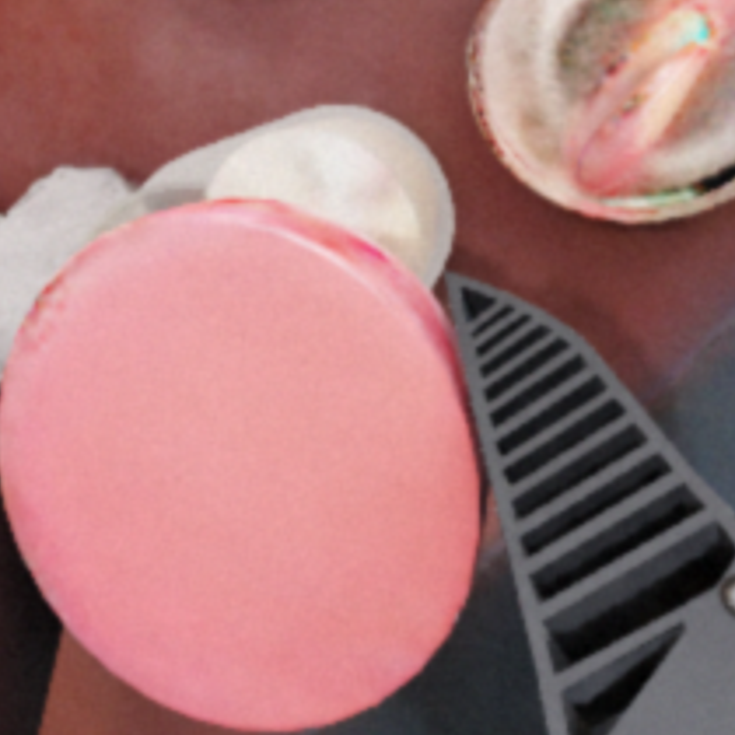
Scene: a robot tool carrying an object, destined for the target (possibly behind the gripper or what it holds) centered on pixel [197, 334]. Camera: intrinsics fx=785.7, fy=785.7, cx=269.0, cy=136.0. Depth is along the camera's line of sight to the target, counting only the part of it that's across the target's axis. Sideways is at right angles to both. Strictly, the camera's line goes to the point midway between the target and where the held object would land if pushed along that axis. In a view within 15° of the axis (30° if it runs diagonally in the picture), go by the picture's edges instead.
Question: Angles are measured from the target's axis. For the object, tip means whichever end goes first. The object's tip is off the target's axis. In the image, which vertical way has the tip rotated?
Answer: Down
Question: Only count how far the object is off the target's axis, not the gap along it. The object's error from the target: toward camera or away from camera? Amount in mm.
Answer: Toward camera, 18.4 mm.
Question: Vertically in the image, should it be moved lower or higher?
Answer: Higher
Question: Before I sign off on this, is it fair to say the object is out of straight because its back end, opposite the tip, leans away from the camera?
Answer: No
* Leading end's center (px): (250, 428)
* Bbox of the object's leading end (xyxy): [51, 198, 489, 660]
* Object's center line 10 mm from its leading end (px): (226, 454)
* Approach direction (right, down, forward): [0.38, -0.16, 0.91]
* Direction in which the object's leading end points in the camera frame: [0.32, -0.02, 0.95]
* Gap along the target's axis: 31.6 mm
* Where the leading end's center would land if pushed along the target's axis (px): (316, 346)
